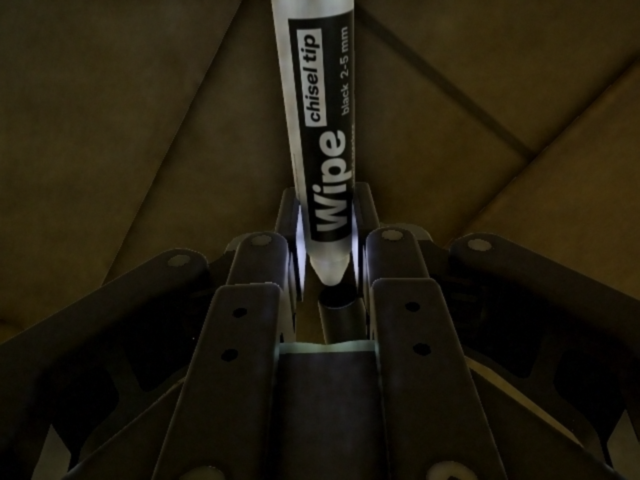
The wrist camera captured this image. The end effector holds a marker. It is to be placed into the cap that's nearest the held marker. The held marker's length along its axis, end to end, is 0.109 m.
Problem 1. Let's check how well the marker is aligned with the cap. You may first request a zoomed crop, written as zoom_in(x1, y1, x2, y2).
zoom_in(250, 170, 450, 370)
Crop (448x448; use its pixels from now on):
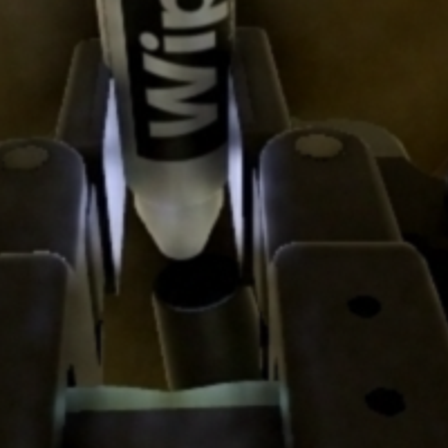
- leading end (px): [181, 241]
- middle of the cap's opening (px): [198, 279]
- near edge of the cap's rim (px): [205, 307]
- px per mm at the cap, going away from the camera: 3.7
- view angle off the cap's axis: 51°
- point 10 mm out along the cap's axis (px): [187, 232]
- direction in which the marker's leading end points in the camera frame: [0.06, 0.75, 0.65]
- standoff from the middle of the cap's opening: 5 mm
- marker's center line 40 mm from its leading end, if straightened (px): [129, 28]
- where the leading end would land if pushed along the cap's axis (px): [187, 264]
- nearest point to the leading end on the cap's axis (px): [192, 256]
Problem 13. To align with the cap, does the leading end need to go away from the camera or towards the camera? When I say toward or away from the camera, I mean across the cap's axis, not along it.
towards
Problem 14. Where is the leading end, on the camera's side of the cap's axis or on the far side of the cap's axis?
far side
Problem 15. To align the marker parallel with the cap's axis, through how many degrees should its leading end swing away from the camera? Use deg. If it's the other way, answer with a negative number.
-11
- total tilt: 13°
